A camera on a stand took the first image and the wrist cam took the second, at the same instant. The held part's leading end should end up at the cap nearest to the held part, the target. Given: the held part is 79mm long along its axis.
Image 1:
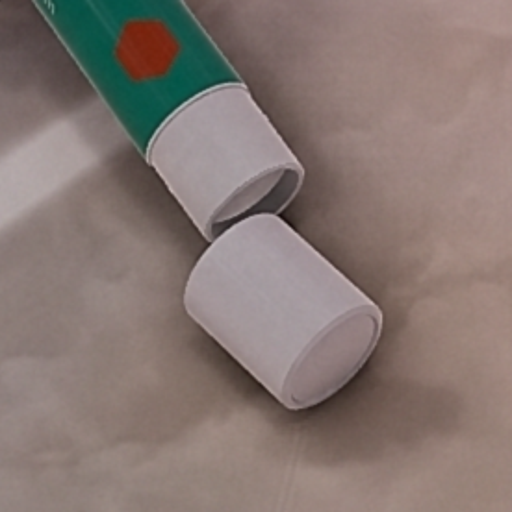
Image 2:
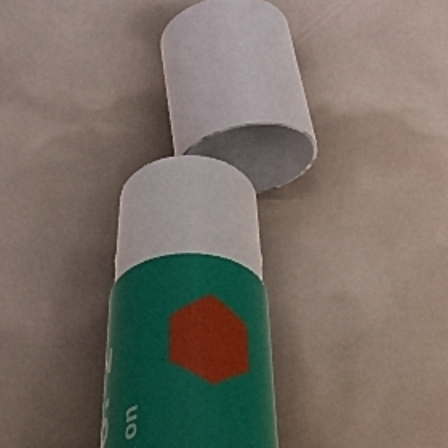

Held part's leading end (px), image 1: [255, 206]
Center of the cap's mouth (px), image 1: [235, 267]
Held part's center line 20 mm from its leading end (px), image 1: [184, 108]
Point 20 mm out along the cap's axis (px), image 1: [152, 190]
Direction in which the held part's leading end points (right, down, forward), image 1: [0.53, 0.80, -0.28]
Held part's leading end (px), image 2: [188, 199]
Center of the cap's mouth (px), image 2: [247, 161]
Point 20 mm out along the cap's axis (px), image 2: [272, 296]
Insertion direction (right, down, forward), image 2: [-0.14, -0.83, 0.53]
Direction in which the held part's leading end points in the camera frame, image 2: [-0.02, -0.71, 0.70]
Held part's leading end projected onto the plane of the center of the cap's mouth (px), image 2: [183, 162]
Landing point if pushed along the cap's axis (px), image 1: [280, 227]
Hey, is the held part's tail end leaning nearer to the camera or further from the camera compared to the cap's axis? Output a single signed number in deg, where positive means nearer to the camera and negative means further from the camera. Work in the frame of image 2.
12
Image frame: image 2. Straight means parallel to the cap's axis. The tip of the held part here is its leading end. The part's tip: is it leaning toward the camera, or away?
away
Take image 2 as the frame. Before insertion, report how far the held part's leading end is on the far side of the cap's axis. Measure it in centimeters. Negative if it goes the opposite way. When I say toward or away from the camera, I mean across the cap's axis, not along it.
-0.2
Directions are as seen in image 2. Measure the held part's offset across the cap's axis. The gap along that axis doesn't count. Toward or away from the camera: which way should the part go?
Away from the camera
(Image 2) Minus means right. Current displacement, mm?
9 mm
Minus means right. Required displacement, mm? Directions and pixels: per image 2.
-9 mm
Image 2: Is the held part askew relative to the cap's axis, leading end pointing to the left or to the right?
Right
